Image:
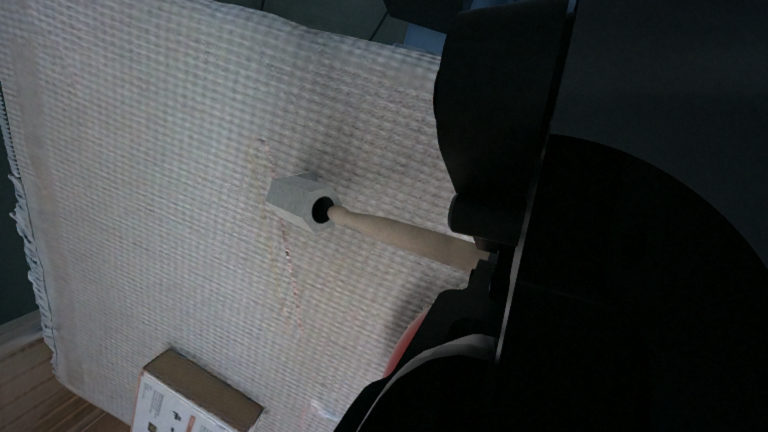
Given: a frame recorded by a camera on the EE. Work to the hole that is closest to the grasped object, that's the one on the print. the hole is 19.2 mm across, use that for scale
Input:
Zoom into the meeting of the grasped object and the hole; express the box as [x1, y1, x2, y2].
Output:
[300, 160, 400, 260]
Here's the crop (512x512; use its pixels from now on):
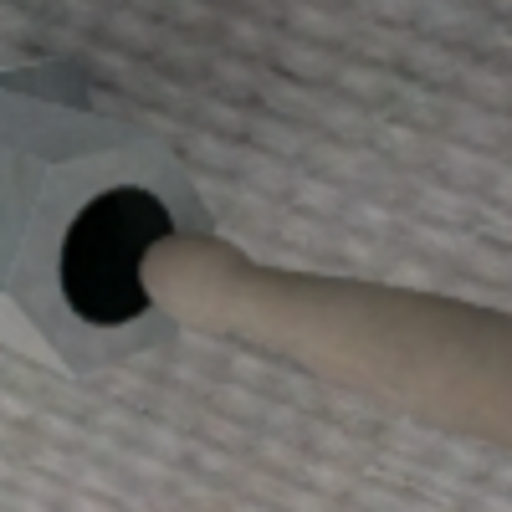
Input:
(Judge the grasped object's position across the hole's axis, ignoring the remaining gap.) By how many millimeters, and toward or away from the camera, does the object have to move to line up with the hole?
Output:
5.5 mm toward the camera.
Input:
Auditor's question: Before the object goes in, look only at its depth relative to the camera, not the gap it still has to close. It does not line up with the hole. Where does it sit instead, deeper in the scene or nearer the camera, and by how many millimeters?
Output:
Deeper in the scene, 5.5 mm
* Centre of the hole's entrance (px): (119, 256)
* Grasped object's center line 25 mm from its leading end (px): (274, 303)
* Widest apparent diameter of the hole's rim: 134 px
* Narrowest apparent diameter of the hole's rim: 103 px
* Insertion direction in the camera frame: [-0.76, -0.25, 0.60]
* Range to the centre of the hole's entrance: 18.9 cm
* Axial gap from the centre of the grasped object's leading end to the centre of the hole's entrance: 0.8 mm
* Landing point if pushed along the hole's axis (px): (149, 262)
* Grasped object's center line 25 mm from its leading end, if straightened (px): (270, 308)
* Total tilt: 2°
